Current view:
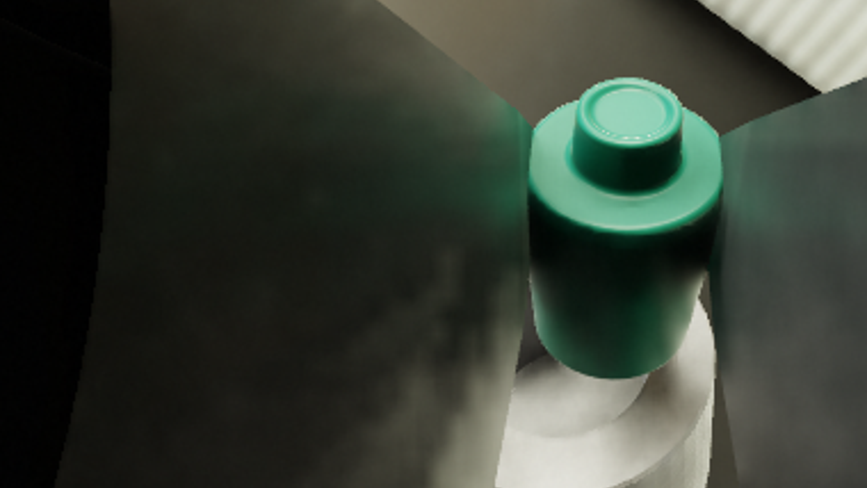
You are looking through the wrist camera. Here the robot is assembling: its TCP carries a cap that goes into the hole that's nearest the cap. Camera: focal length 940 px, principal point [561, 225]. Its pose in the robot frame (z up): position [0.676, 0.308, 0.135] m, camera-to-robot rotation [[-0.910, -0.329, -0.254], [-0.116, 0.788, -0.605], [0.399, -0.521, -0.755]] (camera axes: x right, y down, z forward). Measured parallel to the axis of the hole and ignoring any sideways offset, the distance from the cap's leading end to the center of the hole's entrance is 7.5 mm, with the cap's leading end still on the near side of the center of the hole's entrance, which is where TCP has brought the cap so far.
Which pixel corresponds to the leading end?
[611, 318]
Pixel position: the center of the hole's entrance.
[559, 351]
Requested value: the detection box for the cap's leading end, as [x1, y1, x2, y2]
[534, 260, 688, 382]
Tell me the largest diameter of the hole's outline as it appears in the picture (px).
185 px
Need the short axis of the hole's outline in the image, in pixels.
160 px
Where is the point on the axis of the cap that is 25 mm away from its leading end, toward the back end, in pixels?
[622, 148]
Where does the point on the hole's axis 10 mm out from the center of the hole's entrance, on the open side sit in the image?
[550, 304]
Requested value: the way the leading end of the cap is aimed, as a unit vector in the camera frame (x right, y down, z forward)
[0.00, 0.69, 0.72]
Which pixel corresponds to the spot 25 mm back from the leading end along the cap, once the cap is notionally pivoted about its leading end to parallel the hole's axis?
[595, 167]
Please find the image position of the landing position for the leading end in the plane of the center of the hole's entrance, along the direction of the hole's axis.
[615, 352]
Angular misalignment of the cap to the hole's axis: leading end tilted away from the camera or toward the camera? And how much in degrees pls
toward, 5°
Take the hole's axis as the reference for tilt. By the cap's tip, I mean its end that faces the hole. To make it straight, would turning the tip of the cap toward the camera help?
No
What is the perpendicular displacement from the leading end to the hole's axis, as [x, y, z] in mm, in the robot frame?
[5.7, 0.2, -3.2]
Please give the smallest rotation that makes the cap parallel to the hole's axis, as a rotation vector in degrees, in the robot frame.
[-5, 5, 3]
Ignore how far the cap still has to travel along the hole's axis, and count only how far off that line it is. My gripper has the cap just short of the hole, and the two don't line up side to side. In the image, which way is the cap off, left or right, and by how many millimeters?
Right, 6.4 mm
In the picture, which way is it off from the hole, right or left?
right
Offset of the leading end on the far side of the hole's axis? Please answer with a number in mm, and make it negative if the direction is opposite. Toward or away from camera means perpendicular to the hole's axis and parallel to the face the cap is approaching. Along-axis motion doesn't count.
-1.3
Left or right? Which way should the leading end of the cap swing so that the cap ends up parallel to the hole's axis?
right
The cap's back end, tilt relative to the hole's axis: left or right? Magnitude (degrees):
right, 6°
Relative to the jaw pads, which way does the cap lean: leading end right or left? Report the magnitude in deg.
0°
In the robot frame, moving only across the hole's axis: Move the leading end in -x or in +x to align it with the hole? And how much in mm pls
+x, 5.7 mm
